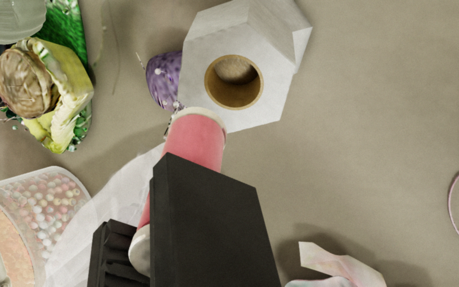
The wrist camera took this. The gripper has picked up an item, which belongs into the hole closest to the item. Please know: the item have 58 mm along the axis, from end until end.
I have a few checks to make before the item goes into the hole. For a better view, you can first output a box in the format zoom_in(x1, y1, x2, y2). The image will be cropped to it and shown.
zoom_in(120, 10, 290, 180)
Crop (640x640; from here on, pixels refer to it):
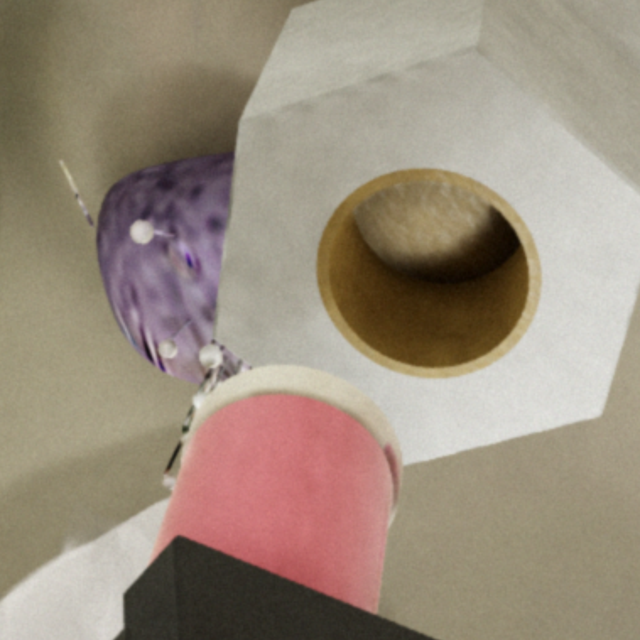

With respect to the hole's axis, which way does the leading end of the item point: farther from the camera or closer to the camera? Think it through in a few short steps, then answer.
If it were straight, the item would be seen about 34° from end-on
It's seen about 35° from end-on
Its back end leans 35 - 34 = 1° farther from the camera, so its leading end points closer to the camera
Answer: Closer

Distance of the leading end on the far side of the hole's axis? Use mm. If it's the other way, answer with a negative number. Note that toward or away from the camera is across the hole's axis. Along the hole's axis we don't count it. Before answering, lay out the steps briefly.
Leading end at (296, 456), hole at (428, 277)
Gap along the axis ≈ 33.9 mm
Pushed straight in, it lands at (339, 295)
Its miss has a component of 36.4 px farther from the camera
Scale that way ≈ 7.95 px/mm
Offset = 36.4 / 7.95 = 4.6 mm
Answer: +4.6
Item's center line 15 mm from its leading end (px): (274, 553)
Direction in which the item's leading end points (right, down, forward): [0.07, -0.59, 0.80]
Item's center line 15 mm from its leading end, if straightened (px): (271, 549)
